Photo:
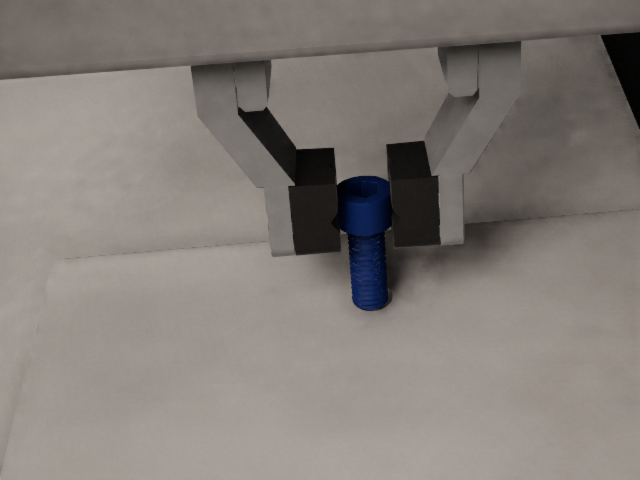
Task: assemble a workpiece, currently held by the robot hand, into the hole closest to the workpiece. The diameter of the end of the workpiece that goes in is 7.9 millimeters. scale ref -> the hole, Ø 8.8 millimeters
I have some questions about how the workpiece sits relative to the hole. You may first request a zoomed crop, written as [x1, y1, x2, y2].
[260, 170, 450, 360]
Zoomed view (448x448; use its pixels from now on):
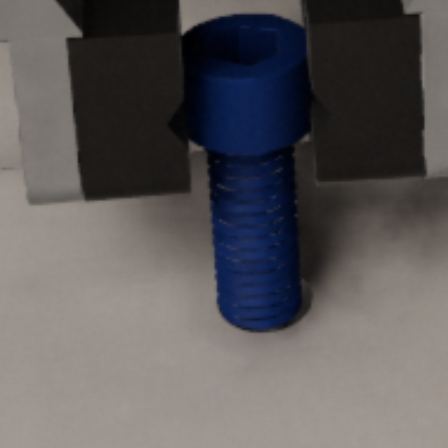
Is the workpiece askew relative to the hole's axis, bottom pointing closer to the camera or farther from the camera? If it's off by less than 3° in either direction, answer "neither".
closer
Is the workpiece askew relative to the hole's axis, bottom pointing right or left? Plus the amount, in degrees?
1° left
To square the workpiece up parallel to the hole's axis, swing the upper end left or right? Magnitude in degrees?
1° left
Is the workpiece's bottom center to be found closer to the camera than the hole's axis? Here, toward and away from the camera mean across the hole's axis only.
yes
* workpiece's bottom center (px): (260, 305)
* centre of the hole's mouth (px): (264, 298)
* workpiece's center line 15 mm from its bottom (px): (251, 168)
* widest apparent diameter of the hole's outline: 93 px
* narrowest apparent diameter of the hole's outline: 64 px
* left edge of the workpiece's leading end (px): (217, 308)
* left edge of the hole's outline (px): (218, 302)
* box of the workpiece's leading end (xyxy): [217, 281, 302, 329]
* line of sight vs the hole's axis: 47°
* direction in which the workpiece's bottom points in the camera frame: [0.07, 0.85, 0.51]
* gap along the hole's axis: 2 mm
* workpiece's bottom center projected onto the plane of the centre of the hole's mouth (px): (261, 316)
